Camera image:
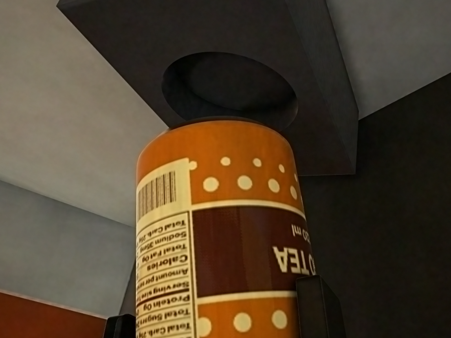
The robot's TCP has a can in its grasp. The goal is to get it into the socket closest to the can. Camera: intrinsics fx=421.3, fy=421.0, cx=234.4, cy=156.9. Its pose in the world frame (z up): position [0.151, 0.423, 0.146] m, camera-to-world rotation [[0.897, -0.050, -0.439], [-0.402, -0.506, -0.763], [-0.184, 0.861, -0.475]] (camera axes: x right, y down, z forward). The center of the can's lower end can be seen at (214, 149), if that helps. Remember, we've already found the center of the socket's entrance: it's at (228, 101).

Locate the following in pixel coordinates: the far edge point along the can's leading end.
(208, 177)
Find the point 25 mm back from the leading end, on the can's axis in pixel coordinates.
(220, 212)
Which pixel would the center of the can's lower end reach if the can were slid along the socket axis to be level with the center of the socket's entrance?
(229, 89)
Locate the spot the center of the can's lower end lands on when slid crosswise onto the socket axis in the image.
(214, 159)
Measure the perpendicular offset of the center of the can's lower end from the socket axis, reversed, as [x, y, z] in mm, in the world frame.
[-3.4, -7.0, 0.0]
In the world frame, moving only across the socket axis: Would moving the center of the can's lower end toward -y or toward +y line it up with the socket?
-y
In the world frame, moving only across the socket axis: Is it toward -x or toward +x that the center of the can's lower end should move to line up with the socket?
-x
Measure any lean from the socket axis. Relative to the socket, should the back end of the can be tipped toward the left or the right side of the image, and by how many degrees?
Toward the left side, 16.6 degrees
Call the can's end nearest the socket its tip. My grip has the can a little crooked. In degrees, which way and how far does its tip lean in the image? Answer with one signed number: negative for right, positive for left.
16.6°
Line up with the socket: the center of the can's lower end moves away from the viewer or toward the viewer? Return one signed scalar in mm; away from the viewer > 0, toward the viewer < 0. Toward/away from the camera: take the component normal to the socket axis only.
7.7
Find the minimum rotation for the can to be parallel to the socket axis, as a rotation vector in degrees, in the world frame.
[-8, -15, 0]
